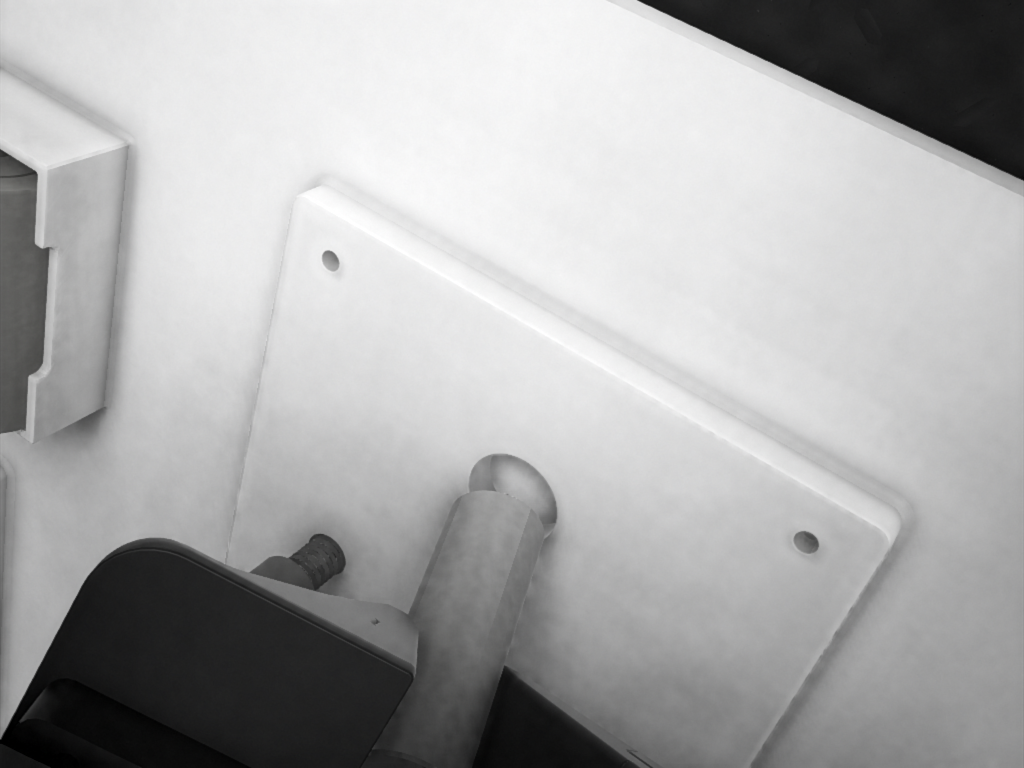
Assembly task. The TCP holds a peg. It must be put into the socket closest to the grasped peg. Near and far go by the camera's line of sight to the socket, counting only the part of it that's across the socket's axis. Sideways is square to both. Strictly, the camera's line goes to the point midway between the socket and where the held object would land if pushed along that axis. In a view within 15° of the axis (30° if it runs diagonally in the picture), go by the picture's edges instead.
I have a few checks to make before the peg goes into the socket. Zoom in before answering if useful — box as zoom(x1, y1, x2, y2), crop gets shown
zoom(180, 238, 710, 768)
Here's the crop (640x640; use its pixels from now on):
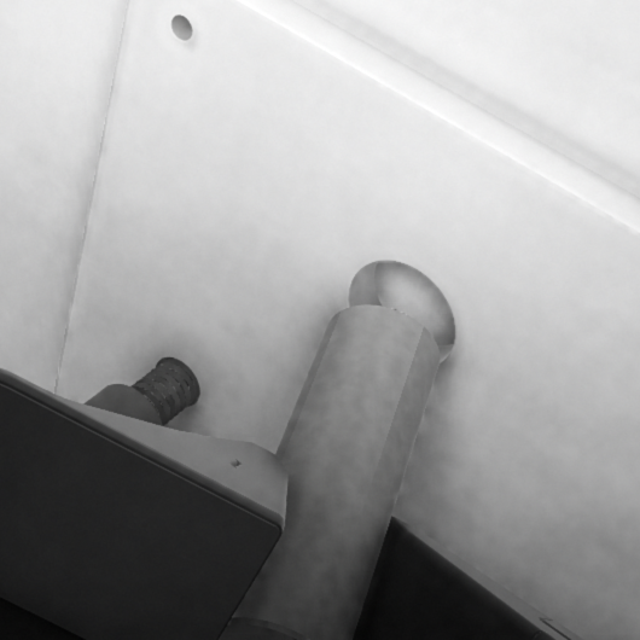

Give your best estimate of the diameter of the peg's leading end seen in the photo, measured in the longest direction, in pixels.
118

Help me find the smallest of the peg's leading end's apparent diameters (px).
77

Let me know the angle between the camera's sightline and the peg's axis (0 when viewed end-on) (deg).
49.7

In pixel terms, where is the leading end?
(383, 344)

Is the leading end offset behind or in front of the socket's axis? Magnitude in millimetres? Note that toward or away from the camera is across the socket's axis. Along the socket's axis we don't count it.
1.1 mm in front

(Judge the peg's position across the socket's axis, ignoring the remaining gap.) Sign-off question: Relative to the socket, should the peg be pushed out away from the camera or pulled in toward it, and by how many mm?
Out away from the camera, 1.1 mm

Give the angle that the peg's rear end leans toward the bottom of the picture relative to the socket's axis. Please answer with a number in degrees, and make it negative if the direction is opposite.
20.3

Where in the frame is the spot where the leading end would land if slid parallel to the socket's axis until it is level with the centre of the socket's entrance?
(410, 319)

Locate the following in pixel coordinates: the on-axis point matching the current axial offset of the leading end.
(373, 341)

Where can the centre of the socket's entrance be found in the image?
(400, 316)

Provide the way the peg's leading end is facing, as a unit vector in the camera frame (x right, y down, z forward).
[0.25, -0.64, 0.73]
